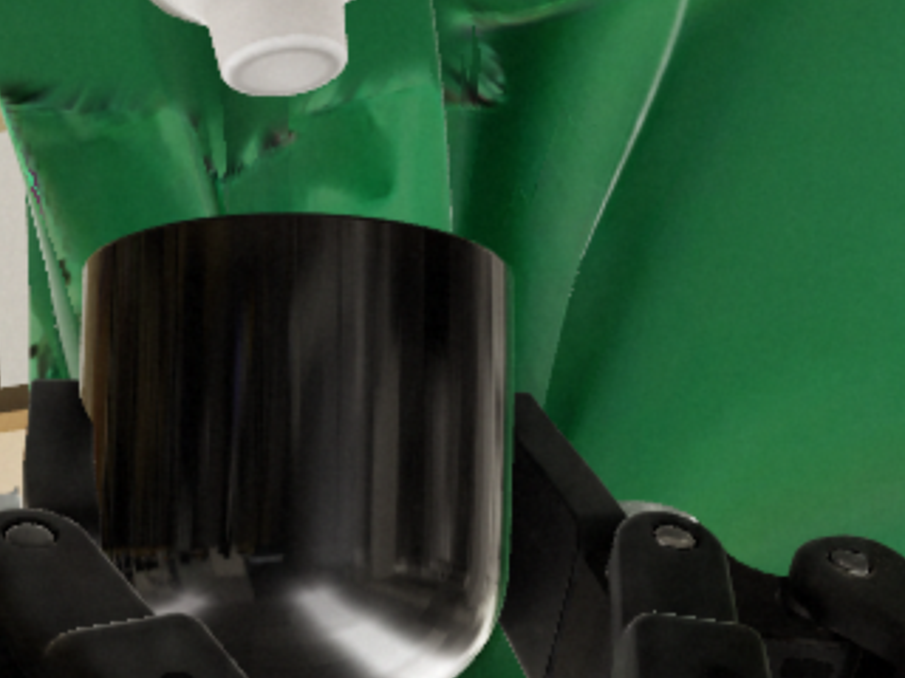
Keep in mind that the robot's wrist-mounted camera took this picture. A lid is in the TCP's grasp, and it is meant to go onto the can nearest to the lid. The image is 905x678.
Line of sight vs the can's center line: 65.2 degrees
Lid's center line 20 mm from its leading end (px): [294, 440]
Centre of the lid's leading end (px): [298, 281]
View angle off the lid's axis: 74.0 degrees
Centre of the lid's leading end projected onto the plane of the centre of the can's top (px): [272, 110]
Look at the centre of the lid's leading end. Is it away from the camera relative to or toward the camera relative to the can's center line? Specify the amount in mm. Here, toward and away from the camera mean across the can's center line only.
Away, 11 mm
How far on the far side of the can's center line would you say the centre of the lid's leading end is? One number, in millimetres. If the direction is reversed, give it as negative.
11
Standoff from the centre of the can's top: 23 mm
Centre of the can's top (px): [285, 72]
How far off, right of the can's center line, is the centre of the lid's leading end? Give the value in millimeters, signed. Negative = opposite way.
-2
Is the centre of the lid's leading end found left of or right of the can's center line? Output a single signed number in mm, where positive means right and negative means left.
-2
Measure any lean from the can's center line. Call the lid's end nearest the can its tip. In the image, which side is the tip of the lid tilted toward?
Right
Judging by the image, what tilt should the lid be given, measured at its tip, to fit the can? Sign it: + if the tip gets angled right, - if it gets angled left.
-8.4°
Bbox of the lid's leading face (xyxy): [83, 211, 512, 332]
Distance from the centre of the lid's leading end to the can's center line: 11 mm
